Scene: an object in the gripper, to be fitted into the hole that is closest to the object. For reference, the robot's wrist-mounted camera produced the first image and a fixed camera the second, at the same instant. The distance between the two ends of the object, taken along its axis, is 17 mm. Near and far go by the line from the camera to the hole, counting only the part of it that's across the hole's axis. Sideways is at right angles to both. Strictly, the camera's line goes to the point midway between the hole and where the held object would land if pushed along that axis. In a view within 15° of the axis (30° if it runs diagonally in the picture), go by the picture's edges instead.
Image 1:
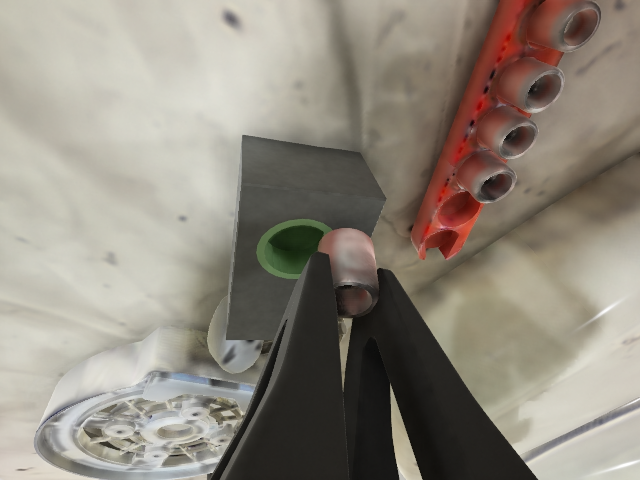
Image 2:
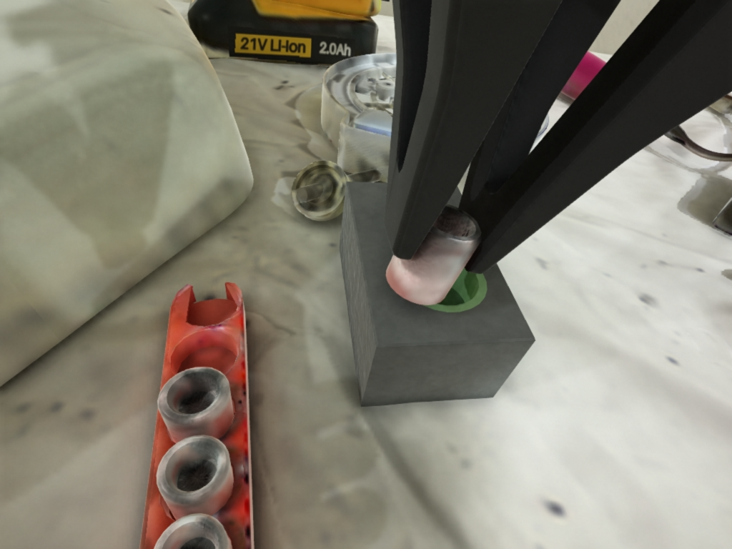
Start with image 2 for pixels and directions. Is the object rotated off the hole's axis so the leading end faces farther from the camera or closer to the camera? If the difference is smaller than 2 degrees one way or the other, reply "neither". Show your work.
If it were straight, the object would be seen about 46° from end-on
It's seen about 53° from end-on
Its rear end leans 53 - 46 = 7° farther from the camera, so its leading end points closer to the camera
Answer: closer
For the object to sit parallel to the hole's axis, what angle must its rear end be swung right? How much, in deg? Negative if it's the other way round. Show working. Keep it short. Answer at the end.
Leading end at [416, 281]
10 mm back along its center line: [434, 246]
If it were straight, that would be at [427, 247]
The difference has a component of 6.7 px right
At about 5.04 px/mm, that's 6.7 / 5.04 = 1.3 mm
Its rear end leans asin(1.3 / 10) = 7° that way, so its leading end points left
Answer: -7
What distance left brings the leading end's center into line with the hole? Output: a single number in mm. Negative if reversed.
-5.2
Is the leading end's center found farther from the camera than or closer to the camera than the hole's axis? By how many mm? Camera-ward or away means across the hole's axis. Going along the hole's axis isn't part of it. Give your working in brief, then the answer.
Image 2: leading end at [416, 281], hole at [442, 277]
Image 1: leading end at [345, 249], hole at [298, 251]
Let g be the gap along the axis, d the offset away from image 2's camera, and s the offset to the right in image 2
s ≈ -5.2 mm
In image 2 it looks -2.8 mm out along the axis: 0.74 g + 0.68 d + 0.02 s = -2.8
In image 1 it looks 11.7 mm across the axis (right is positive): -0.72 d - 0.69 s = 11.7
Solving: g = 6.7 mm, d = -11.3 mm
Answer: 11.3 mm closer
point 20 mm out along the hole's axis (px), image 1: [308, 309]
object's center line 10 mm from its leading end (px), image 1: [347, 278]
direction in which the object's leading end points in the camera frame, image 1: [0.01, -0.65, 0.76]
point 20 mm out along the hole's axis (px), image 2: [467, 212]
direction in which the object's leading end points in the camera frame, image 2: [-0.29, 0.72, 0.63]
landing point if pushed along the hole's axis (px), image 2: [410, 301]
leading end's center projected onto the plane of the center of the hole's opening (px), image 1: [339, 232]
